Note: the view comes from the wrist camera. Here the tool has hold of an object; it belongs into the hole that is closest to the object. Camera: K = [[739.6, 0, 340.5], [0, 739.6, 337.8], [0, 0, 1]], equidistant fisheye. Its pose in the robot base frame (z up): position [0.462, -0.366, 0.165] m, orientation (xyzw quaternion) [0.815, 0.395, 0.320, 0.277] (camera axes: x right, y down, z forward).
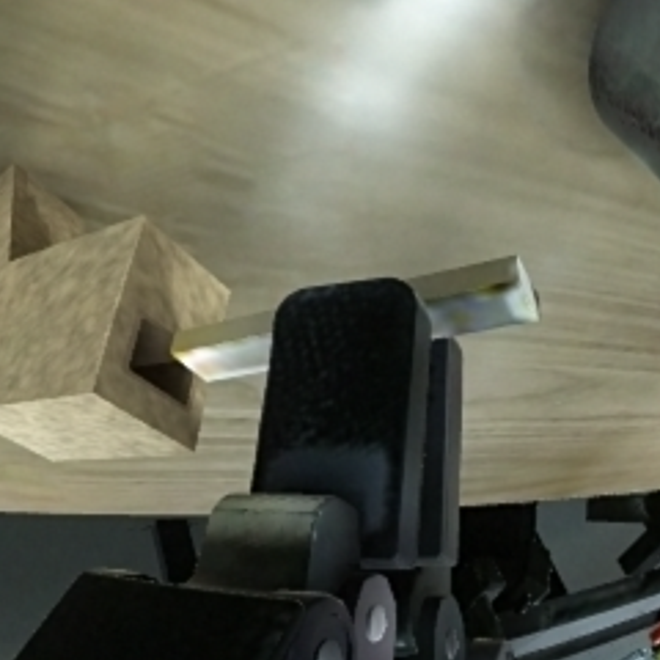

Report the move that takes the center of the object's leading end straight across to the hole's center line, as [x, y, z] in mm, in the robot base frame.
[0.2, 0.0, 0.0]
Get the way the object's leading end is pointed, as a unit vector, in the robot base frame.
[-0.02, -0.91, -0.42]
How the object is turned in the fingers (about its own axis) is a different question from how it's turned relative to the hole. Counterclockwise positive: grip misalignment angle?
-10°
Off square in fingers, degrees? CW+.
+10°
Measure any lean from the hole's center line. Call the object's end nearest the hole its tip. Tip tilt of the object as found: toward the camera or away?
As found, the tip is tilted 3° toward the camera.
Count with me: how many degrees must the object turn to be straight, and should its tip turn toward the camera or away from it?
3 degrees, away from the camera.
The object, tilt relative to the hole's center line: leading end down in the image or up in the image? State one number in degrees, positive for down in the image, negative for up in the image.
+2
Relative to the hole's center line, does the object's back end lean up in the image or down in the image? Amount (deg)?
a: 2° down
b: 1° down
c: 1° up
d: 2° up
d
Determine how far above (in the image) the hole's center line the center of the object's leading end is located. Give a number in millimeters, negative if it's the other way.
+0.1
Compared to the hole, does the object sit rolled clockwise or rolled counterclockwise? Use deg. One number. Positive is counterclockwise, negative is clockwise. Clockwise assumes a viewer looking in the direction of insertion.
-6
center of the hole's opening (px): (164,362)
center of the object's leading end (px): (189,358)
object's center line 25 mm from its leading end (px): (319,330)
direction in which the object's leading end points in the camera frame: [-0.88, 0.18, 0.43]
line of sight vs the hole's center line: 47°
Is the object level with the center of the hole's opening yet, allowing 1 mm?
no
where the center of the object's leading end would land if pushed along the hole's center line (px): (164,362)
